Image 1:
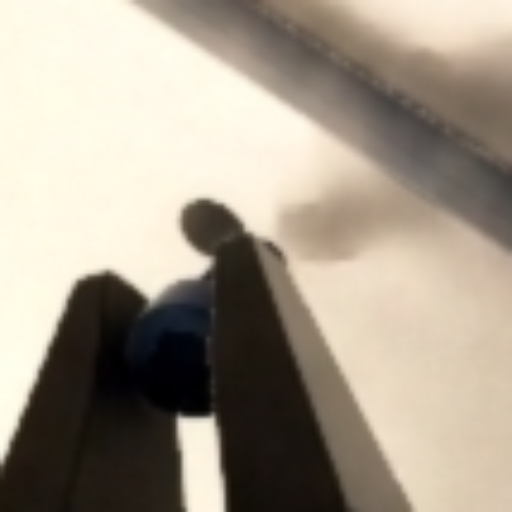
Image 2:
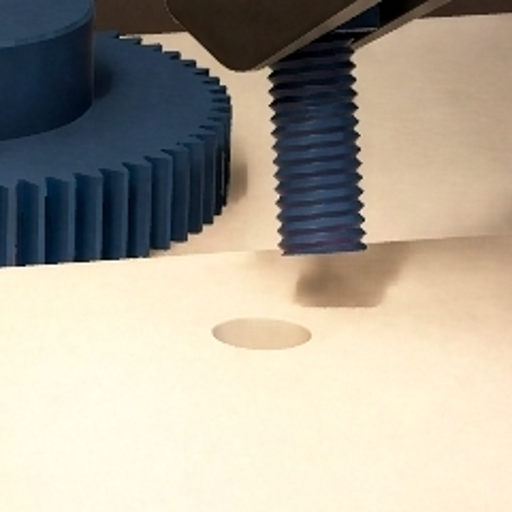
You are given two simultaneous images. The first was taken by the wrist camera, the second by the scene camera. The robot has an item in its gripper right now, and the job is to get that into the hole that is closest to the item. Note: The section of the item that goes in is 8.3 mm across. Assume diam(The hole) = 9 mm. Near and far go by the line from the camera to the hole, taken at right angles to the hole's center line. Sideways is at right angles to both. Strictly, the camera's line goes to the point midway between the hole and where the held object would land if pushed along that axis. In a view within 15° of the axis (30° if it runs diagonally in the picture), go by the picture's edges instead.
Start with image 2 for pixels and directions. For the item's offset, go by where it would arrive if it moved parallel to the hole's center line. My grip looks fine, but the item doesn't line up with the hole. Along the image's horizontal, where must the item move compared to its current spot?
To the left of it.
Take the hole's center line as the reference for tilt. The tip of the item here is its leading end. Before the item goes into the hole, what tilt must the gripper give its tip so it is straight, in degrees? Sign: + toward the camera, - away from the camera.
-17°
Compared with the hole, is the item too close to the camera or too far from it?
Too far
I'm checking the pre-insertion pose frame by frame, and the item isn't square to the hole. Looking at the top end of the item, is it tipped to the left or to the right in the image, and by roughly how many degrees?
To the left, about 6°
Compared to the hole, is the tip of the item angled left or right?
Right.
